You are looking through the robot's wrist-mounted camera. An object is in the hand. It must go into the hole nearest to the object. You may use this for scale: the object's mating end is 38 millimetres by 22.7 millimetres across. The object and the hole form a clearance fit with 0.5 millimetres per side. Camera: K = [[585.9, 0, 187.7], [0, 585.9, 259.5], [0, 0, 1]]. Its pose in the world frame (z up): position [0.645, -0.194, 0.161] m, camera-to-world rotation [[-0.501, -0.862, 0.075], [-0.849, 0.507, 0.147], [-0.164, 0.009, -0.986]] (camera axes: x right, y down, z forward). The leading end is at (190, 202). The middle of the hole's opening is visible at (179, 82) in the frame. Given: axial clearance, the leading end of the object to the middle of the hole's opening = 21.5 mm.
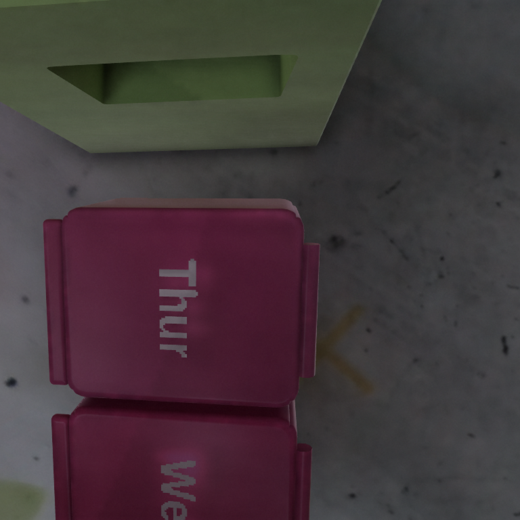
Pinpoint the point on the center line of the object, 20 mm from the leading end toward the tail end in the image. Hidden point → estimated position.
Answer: (190, 330)

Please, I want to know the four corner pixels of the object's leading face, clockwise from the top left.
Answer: (60, 207), (107, 197), (296, 198), (302, 209)

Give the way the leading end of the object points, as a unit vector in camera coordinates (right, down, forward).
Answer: [0.00, -0.99, -0.16]

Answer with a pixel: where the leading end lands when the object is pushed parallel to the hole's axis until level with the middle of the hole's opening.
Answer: (189, 59)

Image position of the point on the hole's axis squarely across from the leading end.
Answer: (180, 208)

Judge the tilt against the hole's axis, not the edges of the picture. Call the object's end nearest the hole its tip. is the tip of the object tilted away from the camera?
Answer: no

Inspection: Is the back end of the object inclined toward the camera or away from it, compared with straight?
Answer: The back end is inclined 9° away from the camera.

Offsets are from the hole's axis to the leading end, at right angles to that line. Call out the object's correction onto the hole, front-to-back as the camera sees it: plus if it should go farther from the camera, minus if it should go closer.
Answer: +12 mm

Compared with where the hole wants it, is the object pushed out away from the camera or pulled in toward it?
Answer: Pulled in

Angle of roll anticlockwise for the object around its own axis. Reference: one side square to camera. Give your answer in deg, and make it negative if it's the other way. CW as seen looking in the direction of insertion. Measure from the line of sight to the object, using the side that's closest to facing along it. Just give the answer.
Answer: 8

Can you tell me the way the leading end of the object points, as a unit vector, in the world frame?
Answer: [0.84, -0.52, 0.15]

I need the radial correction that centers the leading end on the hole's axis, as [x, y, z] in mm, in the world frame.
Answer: [1.8, 3.0, -11.4]

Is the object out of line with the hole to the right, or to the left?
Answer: right

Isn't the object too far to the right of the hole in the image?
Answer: Yes

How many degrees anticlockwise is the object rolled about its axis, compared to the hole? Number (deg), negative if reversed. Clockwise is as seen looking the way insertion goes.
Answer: 1

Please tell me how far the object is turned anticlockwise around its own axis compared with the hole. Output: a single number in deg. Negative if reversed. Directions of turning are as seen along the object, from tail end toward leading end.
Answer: 1

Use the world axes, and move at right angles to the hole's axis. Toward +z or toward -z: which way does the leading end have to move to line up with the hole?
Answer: -z

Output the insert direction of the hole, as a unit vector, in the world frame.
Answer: [0.86, -0.50, 0.00]

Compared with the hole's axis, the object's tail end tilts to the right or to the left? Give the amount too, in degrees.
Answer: 0°
